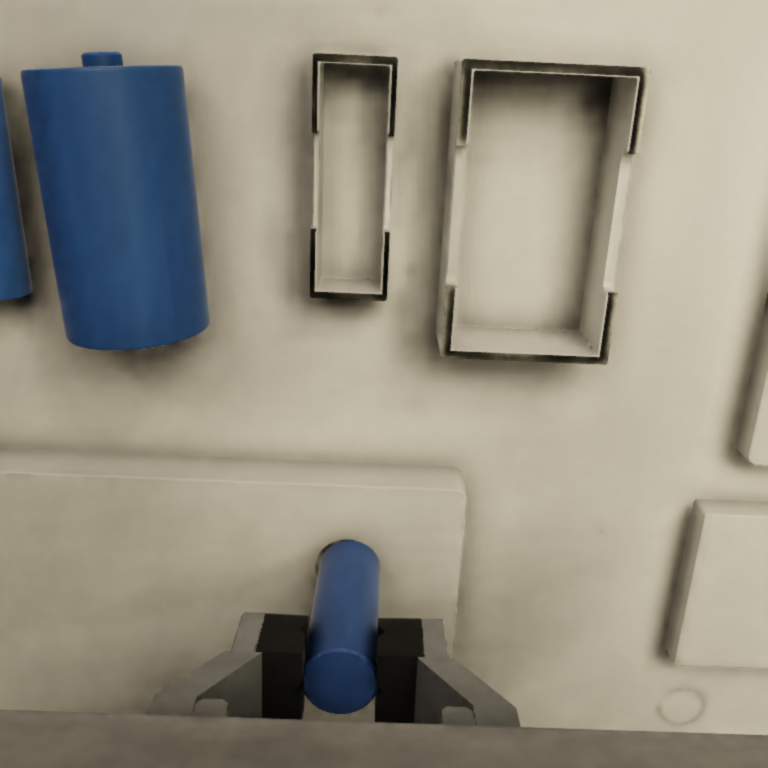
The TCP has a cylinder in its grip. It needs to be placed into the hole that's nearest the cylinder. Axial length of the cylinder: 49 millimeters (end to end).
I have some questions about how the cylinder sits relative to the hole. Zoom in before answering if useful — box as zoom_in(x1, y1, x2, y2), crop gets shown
zoom_in(230, 430, 550, 750)
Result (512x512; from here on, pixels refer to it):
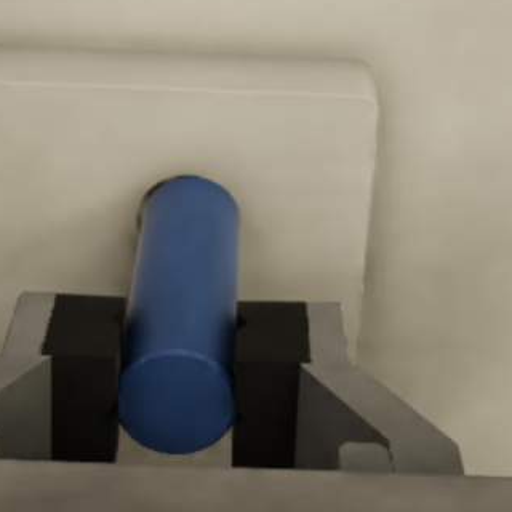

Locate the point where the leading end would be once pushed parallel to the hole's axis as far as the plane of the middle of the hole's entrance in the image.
[192, 207]

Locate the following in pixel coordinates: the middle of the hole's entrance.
[187, 221]

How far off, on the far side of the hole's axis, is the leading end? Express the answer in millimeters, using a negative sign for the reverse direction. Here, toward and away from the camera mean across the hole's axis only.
-3

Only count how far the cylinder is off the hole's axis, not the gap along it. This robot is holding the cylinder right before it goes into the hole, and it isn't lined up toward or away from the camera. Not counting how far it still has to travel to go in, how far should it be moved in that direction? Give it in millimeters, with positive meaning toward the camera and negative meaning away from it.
-3 mm

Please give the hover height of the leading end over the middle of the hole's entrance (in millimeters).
4

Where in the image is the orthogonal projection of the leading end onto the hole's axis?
[186, 233]

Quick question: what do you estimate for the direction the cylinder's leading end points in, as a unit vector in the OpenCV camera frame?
[0.00, -0.28, 0.96]

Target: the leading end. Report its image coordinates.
[191, 219]

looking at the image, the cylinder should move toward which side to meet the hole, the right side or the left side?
the left side

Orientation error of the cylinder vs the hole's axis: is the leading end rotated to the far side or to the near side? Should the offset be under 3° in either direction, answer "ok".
far side

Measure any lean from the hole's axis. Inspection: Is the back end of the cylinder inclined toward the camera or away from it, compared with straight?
The back end is inclined 5° toward the camera.

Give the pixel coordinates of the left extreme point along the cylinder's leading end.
[143, 216]
